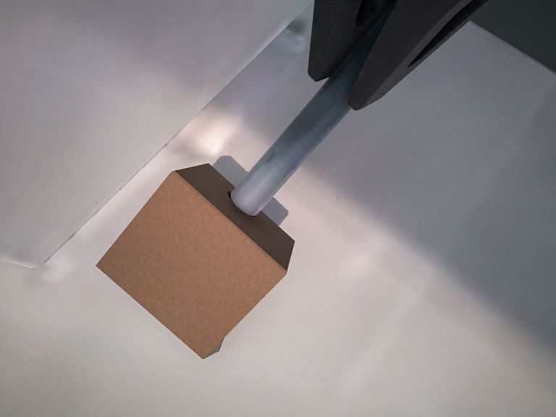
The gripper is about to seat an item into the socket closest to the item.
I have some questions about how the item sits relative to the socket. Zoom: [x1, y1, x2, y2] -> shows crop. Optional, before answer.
[210, 100, 360, 250]
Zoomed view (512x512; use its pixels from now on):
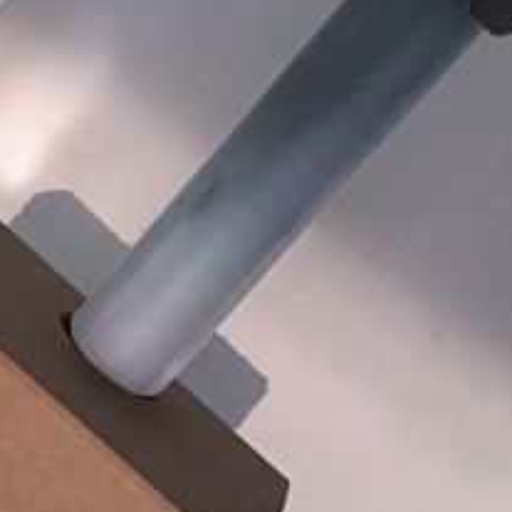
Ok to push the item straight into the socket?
No. Move the item 5.6 mm farther from the camera. Then guide it straight in.
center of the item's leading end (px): (111, 361)
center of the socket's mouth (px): (110, 354)
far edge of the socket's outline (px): (122, 342)
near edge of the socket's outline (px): (98, 368)
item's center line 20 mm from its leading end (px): (260, 190)
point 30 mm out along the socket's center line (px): (330, 107)
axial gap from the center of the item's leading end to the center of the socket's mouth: 1.2 mm
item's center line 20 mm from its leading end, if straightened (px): (262, 190)
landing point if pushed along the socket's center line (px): (102, 370)
